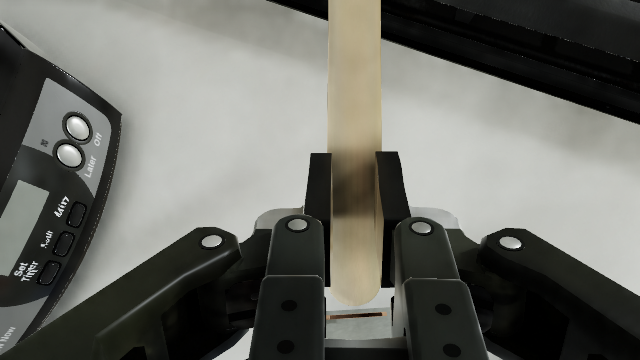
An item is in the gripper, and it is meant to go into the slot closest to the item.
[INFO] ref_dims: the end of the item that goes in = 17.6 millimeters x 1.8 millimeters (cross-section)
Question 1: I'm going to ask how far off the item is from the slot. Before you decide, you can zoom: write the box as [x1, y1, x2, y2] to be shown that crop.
[270, 110, 520, 360]
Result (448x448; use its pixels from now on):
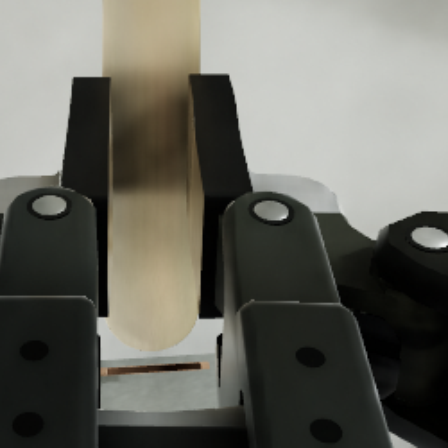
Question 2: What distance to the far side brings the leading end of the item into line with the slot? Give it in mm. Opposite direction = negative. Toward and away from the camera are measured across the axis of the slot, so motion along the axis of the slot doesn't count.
5.2
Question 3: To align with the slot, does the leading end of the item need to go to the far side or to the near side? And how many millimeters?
5.2 mm to the far side
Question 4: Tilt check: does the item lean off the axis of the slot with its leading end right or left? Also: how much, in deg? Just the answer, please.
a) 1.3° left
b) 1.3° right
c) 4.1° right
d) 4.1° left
d
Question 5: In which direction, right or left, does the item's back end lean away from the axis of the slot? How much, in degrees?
4.1° right
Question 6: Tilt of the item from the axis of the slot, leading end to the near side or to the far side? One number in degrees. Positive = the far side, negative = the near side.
1.1
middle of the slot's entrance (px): [153, 368]
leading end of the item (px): [150, 349]
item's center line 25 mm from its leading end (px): [151, 224]
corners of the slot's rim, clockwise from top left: [106, 368], [200, 362], [201, 369], [106, 375]
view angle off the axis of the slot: 61.3°
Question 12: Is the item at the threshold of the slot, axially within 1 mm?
no
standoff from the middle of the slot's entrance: 6.8 mm
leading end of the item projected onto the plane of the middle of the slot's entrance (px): [153, 382]
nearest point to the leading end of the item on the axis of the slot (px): [151, 336]
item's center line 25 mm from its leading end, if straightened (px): [141, 224]
